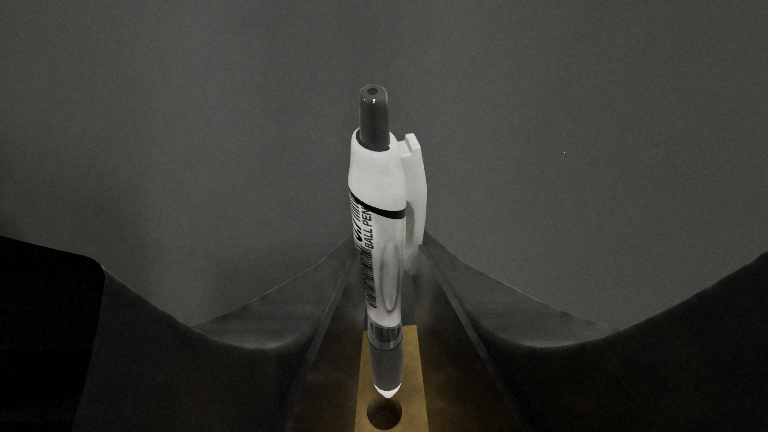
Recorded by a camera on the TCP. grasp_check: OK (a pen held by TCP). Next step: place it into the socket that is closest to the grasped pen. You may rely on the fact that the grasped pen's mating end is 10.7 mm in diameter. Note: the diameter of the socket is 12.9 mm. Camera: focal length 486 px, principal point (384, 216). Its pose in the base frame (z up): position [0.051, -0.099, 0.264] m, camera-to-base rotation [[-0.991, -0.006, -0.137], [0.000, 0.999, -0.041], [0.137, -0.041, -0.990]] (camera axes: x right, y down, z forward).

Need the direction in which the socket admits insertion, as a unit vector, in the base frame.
[-0.16, 0.58, -0.80]
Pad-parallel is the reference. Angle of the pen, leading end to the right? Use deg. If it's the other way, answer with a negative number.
+1
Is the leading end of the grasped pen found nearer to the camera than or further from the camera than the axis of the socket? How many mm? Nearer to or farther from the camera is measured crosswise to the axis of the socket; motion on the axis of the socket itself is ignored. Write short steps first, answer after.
Leading end at (388, 392), socket at (384, 411)
Gap along the axis ≈ 0.1 mm
Pushed straight in, it lands at (388, 392)
Its miss has a component of 17.7 px further from the camera
Scale that way ≈ 2.77 px/mm
Offset = 17.7 / 2.77 = 6.4 mm
=> 6.4 mm further
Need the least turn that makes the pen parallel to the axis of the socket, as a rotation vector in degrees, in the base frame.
[0, 1, 1]
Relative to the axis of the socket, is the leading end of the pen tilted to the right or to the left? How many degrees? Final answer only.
1° left
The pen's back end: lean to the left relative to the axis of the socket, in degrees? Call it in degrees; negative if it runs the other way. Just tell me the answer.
-1
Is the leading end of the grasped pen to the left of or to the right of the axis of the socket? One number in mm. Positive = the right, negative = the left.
+2.3
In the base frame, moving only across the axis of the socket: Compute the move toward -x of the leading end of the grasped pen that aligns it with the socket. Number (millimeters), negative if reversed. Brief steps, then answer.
Move to the right ≈ -2.3 mm, along [-0.99, -0.14, 0.10]
Move further from the camera ≈ -6.4 mm, along [0.05, -0.81, -0.59]
x: -2.3 × -0.99 + -6.4 × 0.05 = 2.0 mm
=> -2.0
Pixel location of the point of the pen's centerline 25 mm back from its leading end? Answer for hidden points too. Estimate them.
(387, 369)
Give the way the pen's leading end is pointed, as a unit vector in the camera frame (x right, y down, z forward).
[0.02, 0.61, 0.79]
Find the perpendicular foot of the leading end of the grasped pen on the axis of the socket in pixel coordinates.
(384, 411)
